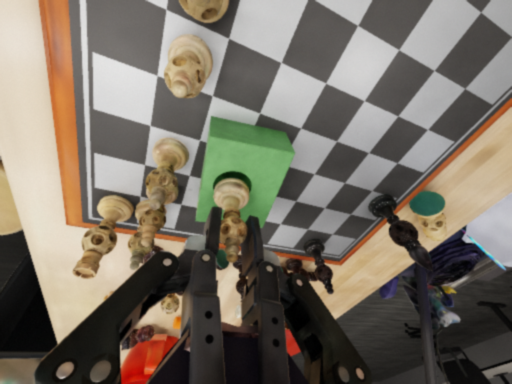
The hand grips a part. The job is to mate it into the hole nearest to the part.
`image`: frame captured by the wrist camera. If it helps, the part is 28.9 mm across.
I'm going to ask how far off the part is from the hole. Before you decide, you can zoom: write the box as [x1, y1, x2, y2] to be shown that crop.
[170, 150, 310, 290]
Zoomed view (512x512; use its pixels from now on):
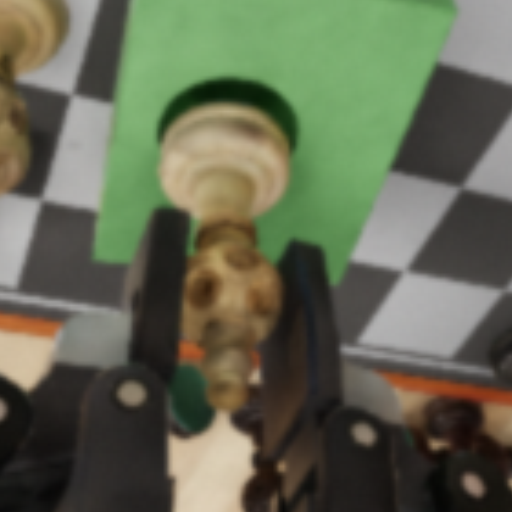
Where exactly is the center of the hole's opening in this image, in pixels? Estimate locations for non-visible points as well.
[228, 135]
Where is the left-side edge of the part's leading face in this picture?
[161, 152]
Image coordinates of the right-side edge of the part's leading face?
[289, 146]
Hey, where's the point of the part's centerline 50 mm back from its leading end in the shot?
[230, 324]
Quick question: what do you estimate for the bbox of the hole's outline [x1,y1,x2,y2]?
[156, 77, 298, 187]
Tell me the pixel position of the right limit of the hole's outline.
[299, 131]
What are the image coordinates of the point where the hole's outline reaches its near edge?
[225, 77]
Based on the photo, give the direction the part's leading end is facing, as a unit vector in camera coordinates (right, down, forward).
[-0.10, -0.64, 0.76]
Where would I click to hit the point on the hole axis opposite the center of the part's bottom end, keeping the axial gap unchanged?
[228, 136]
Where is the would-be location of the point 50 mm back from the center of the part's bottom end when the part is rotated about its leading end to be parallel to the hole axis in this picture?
[235, 325]
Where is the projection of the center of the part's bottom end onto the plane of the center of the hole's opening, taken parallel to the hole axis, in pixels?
[225, 148]
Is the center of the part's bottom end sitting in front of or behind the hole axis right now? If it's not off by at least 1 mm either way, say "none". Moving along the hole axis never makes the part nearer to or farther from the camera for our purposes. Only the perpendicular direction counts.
behind
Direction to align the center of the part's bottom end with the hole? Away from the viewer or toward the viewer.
toward
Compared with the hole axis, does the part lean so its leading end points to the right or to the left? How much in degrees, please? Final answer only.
right, 1°
